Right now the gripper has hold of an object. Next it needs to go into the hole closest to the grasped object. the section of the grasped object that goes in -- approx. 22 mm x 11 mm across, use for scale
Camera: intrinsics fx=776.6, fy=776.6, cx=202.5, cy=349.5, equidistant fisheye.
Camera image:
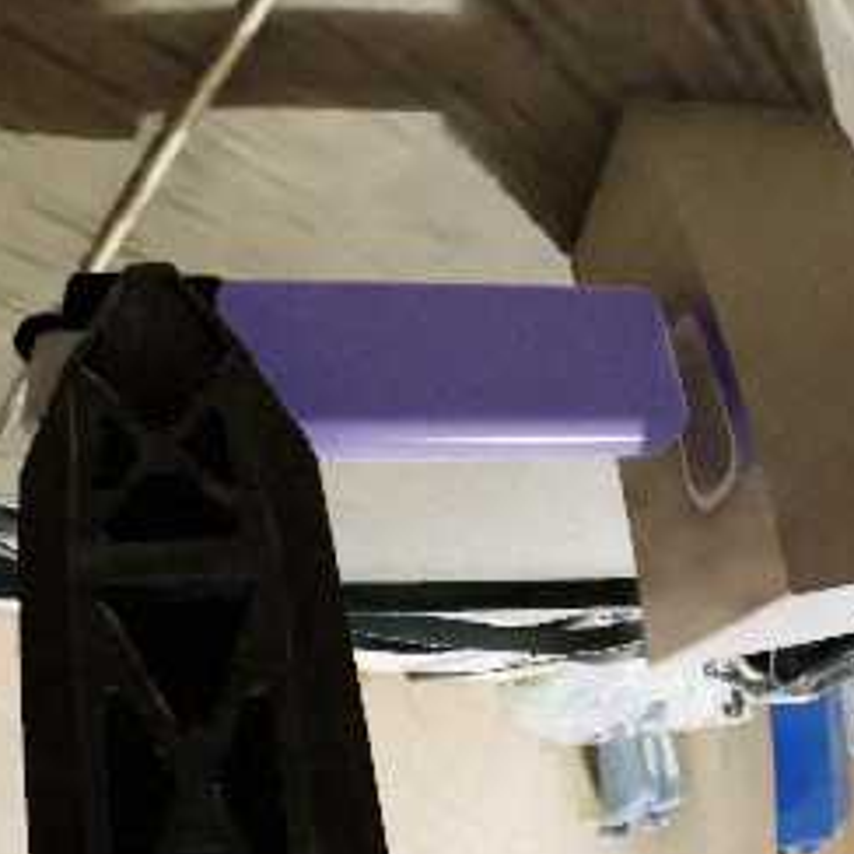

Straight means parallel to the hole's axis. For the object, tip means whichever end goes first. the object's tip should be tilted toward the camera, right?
yes
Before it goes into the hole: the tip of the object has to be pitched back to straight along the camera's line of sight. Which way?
Toward the lens
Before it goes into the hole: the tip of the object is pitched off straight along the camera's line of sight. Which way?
Away from the lens
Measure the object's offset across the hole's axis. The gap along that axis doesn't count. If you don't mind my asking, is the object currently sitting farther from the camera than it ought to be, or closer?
farther
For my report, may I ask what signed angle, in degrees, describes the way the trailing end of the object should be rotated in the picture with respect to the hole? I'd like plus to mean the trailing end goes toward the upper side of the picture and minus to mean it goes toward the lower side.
-2°
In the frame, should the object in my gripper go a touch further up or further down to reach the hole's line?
down
